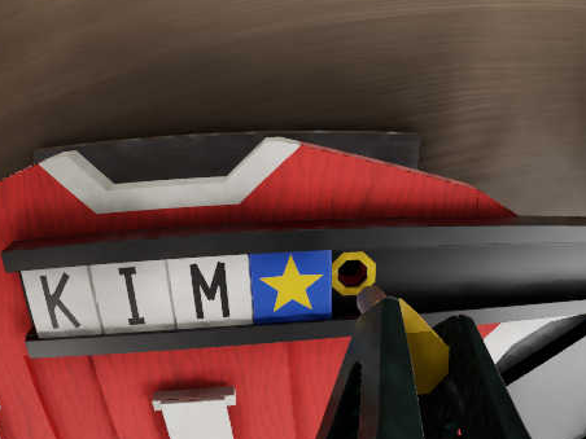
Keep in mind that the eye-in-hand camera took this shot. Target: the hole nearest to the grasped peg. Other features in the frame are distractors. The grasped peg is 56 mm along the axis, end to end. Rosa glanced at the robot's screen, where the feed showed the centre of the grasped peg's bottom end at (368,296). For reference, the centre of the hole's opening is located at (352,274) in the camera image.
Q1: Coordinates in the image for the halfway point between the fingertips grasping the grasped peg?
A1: (416,314)

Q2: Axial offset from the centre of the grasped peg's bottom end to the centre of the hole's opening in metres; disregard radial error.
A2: 0.0276 m

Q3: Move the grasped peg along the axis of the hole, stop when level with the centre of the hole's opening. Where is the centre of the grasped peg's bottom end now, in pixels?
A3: (354,264)

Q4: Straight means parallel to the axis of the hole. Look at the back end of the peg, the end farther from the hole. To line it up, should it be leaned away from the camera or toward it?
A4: Away

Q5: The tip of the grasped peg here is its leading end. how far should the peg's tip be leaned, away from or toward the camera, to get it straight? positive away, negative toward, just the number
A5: -10°

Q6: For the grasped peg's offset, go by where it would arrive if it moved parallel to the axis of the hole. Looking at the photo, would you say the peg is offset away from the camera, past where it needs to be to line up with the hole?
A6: No

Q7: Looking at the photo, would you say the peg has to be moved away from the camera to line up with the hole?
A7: Yes
